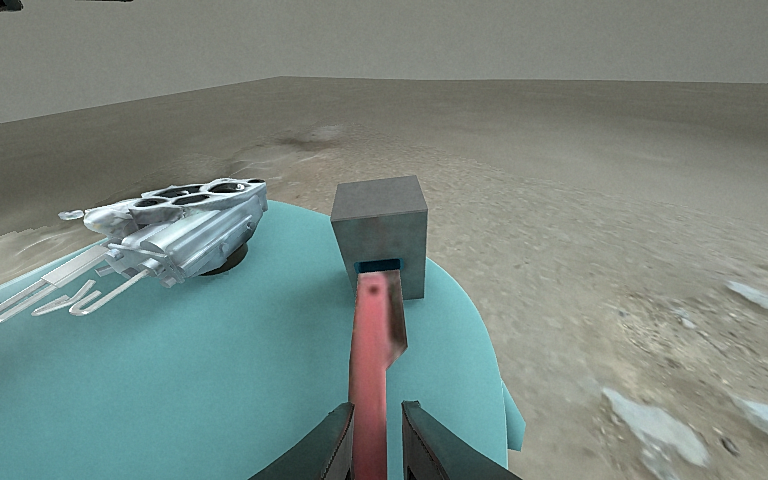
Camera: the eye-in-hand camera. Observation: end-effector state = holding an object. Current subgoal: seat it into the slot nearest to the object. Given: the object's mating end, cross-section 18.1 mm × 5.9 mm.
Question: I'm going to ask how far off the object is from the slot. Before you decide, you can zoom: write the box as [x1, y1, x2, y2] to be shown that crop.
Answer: [240, 200, 490, 450]
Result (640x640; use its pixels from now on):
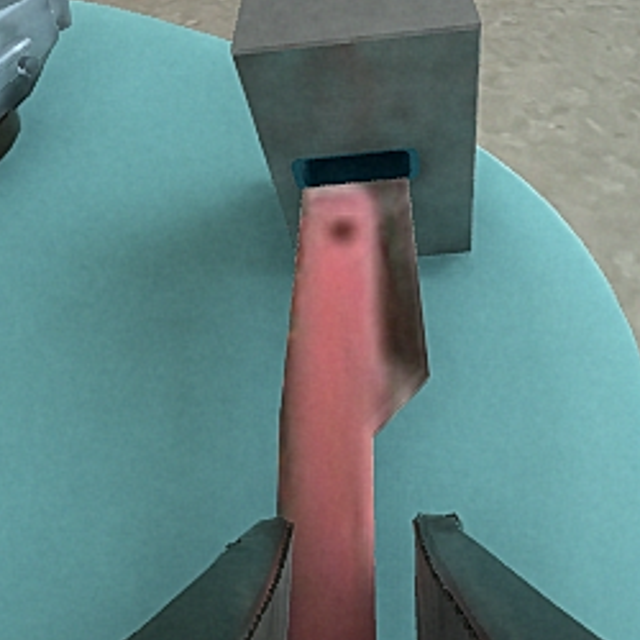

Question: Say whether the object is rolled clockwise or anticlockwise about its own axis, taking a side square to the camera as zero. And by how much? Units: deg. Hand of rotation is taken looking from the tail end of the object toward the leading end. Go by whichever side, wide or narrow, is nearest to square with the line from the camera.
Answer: anticlockwise, 1 degree

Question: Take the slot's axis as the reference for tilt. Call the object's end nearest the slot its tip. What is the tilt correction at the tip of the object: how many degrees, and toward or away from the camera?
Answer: 7° away from the camera

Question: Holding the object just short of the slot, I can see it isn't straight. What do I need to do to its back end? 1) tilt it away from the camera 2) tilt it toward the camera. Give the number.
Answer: 2

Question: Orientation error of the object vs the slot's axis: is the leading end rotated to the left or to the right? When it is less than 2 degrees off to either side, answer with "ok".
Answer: ok

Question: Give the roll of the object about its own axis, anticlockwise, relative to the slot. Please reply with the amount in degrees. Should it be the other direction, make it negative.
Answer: -4

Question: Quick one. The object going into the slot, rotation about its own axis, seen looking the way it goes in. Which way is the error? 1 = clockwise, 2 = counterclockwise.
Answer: 1

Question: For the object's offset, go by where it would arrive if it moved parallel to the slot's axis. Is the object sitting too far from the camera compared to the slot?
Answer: No

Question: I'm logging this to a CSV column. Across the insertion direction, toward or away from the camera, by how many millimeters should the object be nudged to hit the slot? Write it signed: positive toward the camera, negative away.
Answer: -1.7

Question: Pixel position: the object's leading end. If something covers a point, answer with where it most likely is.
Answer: [355, 186]

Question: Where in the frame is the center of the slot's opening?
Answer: [356, 169]

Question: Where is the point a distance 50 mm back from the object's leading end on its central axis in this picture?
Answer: [367, 572]

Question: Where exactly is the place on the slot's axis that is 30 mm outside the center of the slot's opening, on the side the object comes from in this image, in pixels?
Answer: [363, 333]

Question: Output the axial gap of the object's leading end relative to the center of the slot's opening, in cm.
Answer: 0.53 cm

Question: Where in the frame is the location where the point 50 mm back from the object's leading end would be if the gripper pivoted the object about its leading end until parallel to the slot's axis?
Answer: [371, 565]

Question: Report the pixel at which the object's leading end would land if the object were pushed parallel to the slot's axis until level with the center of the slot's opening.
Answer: [354, 162]
